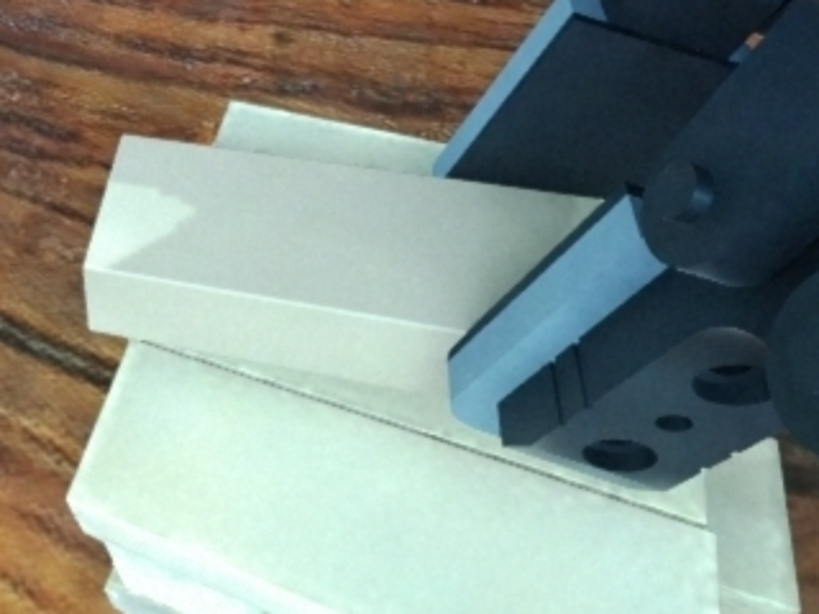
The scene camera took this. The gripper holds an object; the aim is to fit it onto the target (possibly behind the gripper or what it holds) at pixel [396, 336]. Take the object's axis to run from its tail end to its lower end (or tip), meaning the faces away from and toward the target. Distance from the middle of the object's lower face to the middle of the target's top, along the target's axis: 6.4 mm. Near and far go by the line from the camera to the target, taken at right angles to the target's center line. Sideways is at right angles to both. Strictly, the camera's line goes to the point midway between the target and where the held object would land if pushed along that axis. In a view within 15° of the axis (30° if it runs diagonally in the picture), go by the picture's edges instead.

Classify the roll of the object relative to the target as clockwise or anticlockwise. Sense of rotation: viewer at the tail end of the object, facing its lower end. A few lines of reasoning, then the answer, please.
Across its lower end, its midline runs from (107, 259) to (663, 354)
Matched to the target, that would run from (120, 226) to (671, 400)
So it's rolled about 10° anticlockwise
=> anticlockwise

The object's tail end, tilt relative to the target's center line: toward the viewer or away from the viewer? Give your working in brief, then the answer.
Lower end at (366, 304)
10 mm back along its center line: (378, 260)
If it were straight, that would be at (371, 266)
The difference has a component of 8.0 px away from the viewer
At about 6.51 px/mm, that's 8.0 / 6.51 = 1.2 mm
Its tail end leans asin(1.2 / 10) = 7° that way, so its lower end points toward the viewer
=> away

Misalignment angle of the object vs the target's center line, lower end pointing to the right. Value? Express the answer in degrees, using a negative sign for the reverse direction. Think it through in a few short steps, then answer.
Lower end at (366, 304)
10 mm back along its center line: (378, 260)
If it were straight, that would be at (371, 266)
The difference has a component of 5.4 px to the right
At about 8.11 px/mm, that's 5.4 / 8.11 = 0.7 mm
Its tail end leans asin(0.7 / 10) = 4° that way, so its lower end points to the left
=> -4

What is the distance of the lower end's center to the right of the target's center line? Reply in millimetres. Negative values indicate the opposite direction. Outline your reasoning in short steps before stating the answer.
Lower end at (366, 304), target at (396, 336)
Gap along the axis ≈ 6.4 mm
Pushed straight on, it lands at (362, 325)
Its miss has a component of 34.8 px to the left
Scale that way ≈ 7.49 px/mm
Offset = 34.8 / 7.49 = 4.6 mm
=> -4.6
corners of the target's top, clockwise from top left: (177, 201), (704, 337), (712, 530), (122, 334)
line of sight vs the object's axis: 36 deg
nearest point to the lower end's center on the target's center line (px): (400, 314)
